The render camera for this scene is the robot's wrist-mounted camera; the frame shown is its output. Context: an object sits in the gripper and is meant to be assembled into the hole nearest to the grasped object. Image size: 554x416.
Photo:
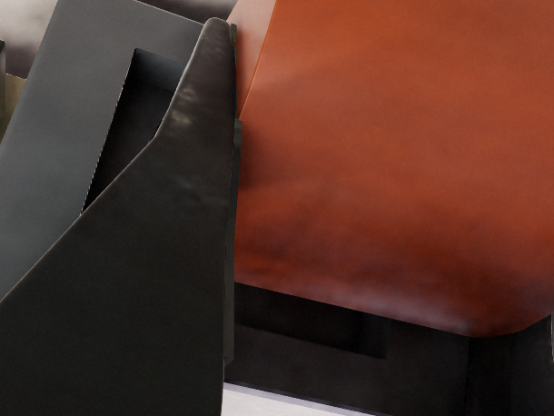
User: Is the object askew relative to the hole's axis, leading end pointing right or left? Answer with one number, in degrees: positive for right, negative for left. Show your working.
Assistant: Leading end at [348, 184]
30 mm back along its center line: [444, 129]
If it were straight, that would be at [441, 123]
The difference has a component of 2.1 px right
At about 6.83 px/mm, that's 2.1 / 6.83 = 0.3 mm
Its rear end leans asin(0.3 / 30) = 1° that way, so its leading end points left
Final answer: -1
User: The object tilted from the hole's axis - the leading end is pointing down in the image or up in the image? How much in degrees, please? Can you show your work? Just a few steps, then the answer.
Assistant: Leading end at [348, 184]
30 mm back along its center line: [444, 129]
If it were straight, that would be at [441, 123]
The difference has a component of 6.0 px down in the image
At about 7.24 px/mm, that's 6.0 / 7.24 = 0.8 mm
Its rear end leans asin(0.8 / 30) = 2° that way, so its leading end points up in the image
Final answer: up, 2°
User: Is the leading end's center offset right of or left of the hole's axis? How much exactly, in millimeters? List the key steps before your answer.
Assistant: Leading end at [348, 184], hole at [259, 202]
Gap along the axis ≈ 10.0 mm
Pushed straight in, it lands at [326, 199]
Its miss has a component of 67.2 px right
Scale that way ≈ 5.36 px/mm
Offset = 67.2 / 5.36 = 12.5 mm
Final answer: right, 12.5 mm
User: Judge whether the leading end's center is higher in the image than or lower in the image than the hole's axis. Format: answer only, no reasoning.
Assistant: higher
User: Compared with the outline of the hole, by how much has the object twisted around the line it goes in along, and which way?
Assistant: Anticlockwise, 2°.
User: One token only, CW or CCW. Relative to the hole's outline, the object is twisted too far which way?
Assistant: CCW
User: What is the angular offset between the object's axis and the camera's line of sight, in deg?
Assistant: 28°
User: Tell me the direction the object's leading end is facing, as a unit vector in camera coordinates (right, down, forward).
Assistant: [-0.36, 0.30, 0.89]
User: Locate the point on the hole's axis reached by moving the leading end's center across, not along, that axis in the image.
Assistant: [277, 186]
